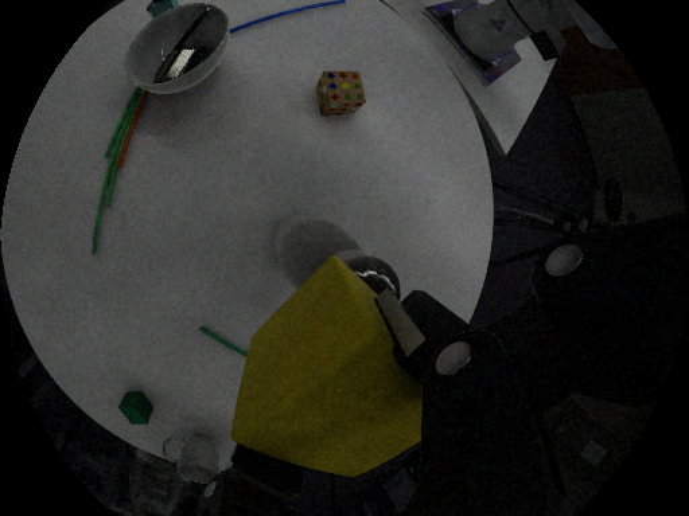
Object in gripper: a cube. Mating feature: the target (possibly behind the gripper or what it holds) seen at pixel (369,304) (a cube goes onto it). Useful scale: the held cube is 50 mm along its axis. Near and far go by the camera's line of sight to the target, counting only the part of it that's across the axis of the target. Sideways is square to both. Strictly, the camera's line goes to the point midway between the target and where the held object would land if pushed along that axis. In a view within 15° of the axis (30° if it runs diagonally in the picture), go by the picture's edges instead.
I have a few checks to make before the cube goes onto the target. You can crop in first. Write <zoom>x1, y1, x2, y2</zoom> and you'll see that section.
<zoom>160, 190, 470, 500</zoom>
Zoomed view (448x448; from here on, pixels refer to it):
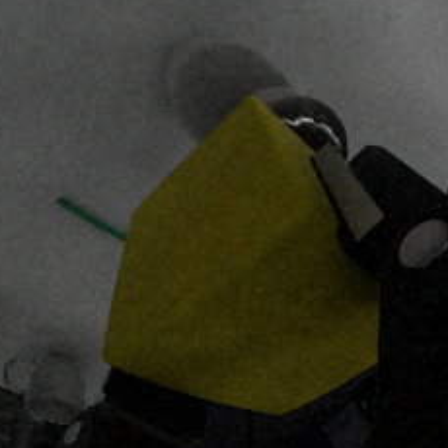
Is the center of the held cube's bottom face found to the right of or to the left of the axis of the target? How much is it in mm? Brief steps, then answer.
Leading end at [250, 206], target at [303, 165]
Gap along the axis ≈ 10.1 mm
Pushed straight on, it lands at [241, 191]
Its miss has a component of 64.4 px to the left
Scale that way ≈ 3.1 px/mm
Offset = 64.4 / 3.1 = 20.8 mm
Final answer: 20.8 mm left
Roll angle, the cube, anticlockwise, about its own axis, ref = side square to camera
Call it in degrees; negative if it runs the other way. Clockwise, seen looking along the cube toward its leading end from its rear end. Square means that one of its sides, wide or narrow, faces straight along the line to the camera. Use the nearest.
34
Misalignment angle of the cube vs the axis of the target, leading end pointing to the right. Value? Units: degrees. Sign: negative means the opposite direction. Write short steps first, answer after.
Leading end at [250, 206]
50 mm back along its center line: [290, 353]
If it were straight, that would be at [329, 332]
The difference has a component of 43.7 px to the left
At about 5.43 px/mm, that's 43.7 / 5.43 = 8.0 mm
Its rear end leans asin(8.0 / 50) = 9° that way, so its leading end points to the right
Final answer: 9
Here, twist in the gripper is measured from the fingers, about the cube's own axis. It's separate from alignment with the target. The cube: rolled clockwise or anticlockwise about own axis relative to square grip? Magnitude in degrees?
2° anticlockwise
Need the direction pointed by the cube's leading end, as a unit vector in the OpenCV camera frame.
[-0.18, -0.29, 0.94]
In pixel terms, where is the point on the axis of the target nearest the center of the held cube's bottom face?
[316, 177]
